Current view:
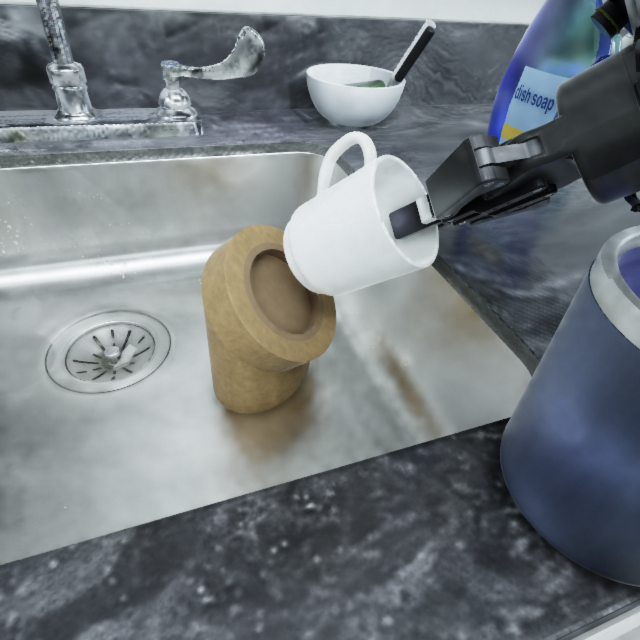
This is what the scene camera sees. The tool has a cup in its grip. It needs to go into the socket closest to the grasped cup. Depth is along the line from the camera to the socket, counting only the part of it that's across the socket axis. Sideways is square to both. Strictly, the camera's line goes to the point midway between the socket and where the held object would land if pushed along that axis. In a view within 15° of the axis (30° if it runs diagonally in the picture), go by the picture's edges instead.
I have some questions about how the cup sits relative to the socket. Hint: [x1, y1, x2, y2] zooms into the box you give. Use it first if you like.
[240, 100, 480, 340]
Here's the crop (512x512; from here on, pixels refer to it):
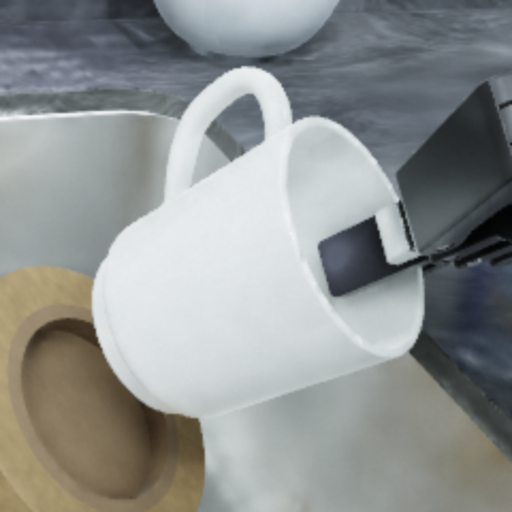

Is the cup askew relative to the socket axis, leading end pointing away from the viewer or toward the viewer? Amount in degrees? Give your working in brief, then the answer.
Leading end at (155, 330)
50 mm back along its center line: (259, 282)
If it were straight, that would be at (257, 268)
The difference has a component of 4.5 px toward the viewer
At about 1.41 px/mm, that's 4.5 / 1.41 = 3.2 mm
Its tail end leans asin(3.2 / 50) = 4° that way, so its leading end points away from the viewer
Answer: 4° away

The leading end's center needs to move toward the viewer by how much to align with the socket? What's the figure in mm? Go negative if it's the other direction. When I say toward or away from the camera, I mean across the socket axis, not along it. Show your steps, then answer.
Leading end at (155, 330), socket at (99, 407)
Gap along the axis ≈ 32.6 mm
Pushed straight in, it lands at (97, 366)
Its miss has a component of 19.2 px away from the viewer
Scale that way ≈ 1.63 px/mm
Offset = 19.2 / 1.63 = 11.8 mm
Answer: 11.8

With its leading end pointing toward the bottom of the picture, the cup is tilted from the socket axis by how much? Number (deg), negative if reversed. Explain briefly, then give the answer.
Leading end at (155, 330)
50 mm back along its center line: (259, 282)
If it were straight, that would be at (257, 268)
The difference has a component of 13.4 px toward the bottom of the picture
At about 2.96 px/mm, that's 13.4 / 2.96 = 4.5 mm
Its tail end leans asin(4.5 / 50) = 5° that way, so its leading end points toward the top of the picture
Answer: -5
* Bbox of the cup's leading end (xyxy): [90, 248, 213, 414]
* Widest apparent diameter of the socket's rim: 196 px
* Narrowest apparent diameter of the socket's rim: 126 px
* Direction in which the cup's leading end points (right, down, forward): [-0.72, 0.24, 0.65]
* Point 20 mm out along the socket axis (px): (135, 386)
